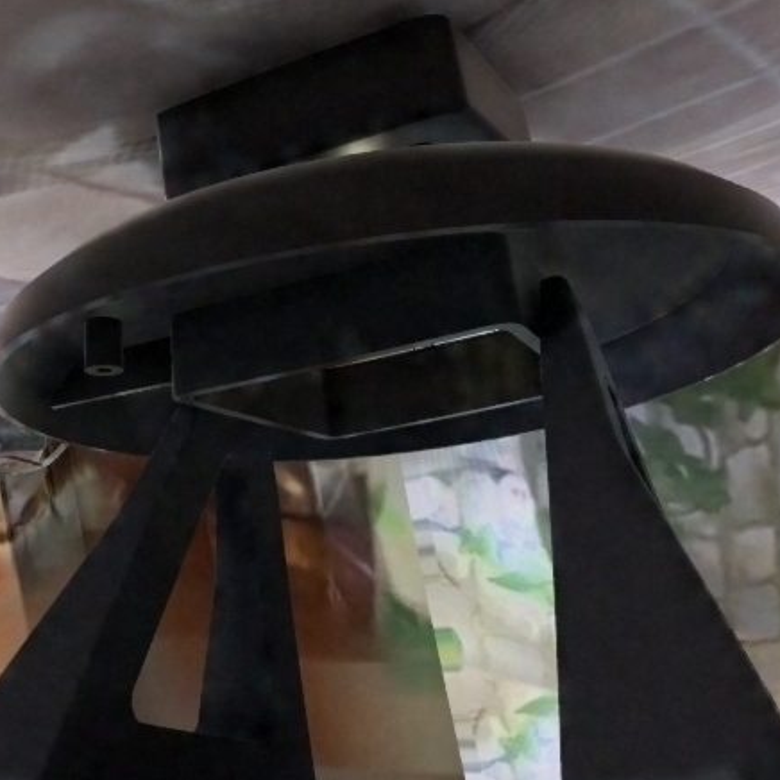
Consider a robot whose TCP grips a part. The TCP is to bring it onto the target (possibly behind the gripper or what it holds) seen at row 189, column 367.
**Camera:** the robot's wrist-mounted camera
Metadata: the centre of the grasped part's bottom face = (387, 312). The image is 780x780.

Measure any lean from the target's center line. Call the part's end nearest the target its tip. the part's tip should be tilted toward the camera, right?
yes
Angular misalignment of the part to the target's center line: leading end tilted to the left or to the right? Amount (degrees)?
right, 4 degrees
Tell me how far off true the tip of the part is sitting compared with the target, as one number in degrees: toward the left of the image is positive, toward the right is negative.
-4°
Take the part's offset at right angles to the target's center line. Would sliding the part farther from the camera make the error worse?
Yes
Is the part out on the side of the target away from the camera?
Yes
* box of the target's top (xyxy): [152, 102, 546, 247]
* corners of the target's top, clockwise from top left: (152, 204), (464, 102), (546, 178), (303, 247)
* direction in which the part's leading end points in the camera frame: [-0.12, -0.91, 0.39]
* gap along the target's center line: 17.0 mm
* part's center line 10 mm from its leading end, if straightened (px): (399, 372)
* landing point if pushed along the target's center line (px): (368, 212)
